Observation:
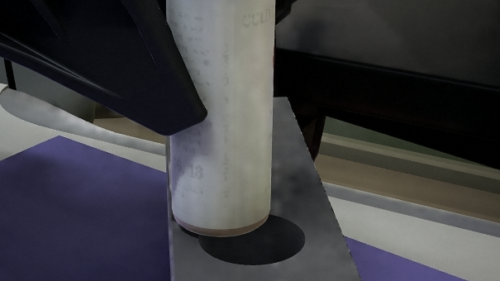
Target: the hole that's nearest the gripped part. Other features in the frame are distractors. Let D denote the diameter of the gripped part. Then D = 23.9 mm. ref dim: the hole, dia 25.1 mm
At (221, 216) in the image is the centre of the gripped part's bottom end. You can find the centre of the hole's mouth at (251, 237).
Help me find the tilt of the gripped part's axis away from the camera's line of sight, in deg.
62
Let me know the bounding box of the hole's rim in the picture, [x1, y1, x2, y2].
[198, 212, 305, 265]
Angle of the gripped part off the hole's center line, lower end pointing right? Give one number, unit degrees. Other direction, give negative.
0
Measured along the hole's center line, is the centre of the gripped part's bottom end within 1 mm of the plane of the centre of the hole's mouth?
Yes
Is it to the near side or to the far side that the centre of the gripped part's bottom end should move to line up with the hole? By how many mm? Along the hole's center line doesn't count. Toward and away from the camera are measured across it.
9 mm to the near side
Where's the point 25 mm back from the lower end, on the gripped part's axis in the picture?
(221, 121)
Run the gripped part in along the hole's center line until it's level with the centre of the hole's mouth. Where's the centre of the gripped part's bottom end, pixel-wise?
(221, 219)
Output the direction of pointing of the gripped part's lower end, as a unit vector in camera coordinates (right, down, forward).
[0.00, 0.90, 0.43]
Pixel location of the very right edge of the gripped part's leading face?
(269, 216)
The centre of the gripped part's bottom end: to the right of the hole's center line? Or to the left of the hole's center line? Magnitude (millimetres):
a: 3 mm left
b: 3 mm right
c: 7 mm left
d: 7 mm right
c
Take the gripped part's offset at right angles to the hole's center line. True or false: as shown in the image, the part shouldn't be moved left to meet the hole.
True
